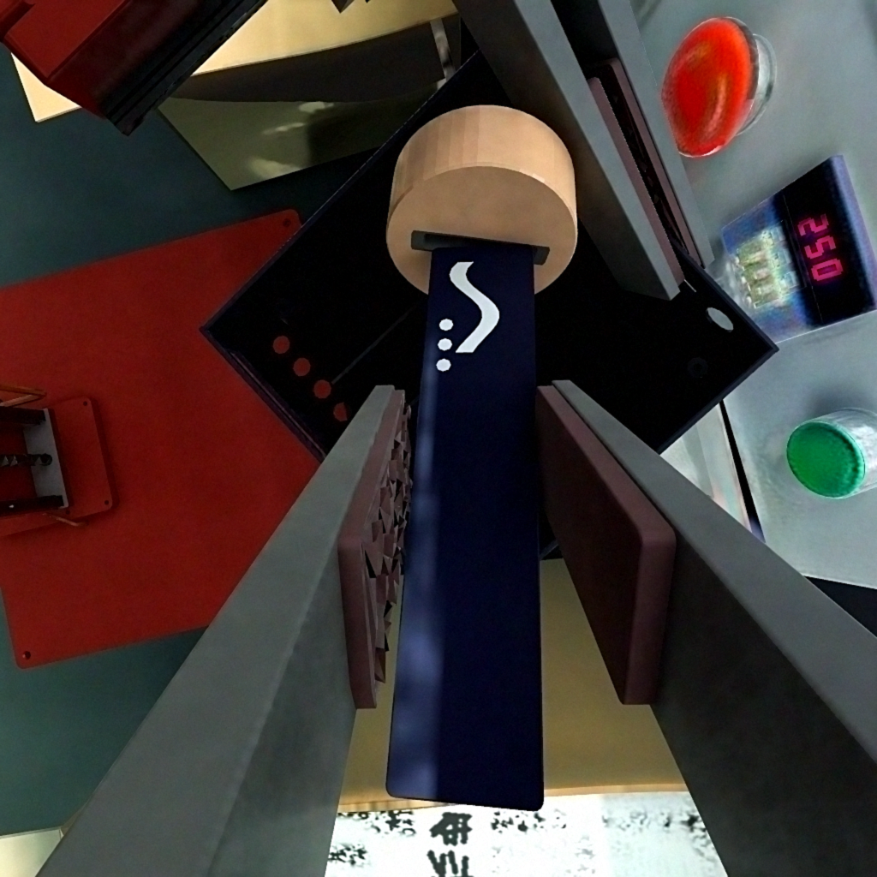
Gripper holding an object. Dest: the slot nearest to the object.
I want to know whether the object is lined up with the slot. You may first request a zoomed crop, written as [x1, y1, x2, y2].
[300, 170, 710, 580]
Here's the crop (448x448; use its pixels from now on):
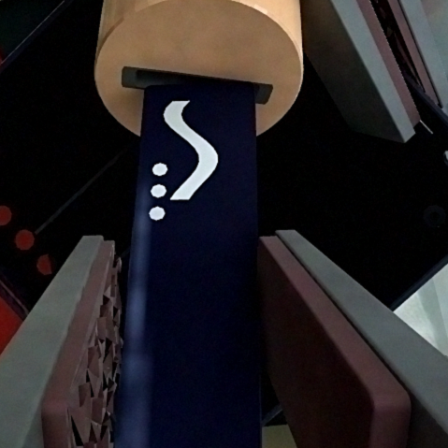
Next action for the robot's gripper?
Roll the object 12° clockwise, as seen from its rear end. Then push it straight in.
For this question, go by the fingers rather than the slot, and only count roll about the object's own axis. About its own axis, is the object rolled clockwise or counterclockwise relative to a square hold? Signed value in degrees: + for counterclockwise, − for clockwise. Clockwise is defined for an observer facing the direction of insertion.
5
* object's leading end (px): (199, 85)
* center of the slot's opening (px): (196, 85)
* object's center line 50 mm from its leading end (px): (192, 304)
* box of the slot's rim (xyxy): [134, 69, 261, 101]
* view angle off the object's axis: 45°
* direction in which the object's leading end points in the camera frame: [0.06, -0.91, 0.41]
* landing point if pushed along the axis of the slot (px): (199, 84)
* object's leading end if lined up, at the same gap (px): (196, 86)
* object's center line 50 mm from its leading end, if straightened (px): (189, 305)
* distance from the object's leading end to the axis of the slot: 1 mm
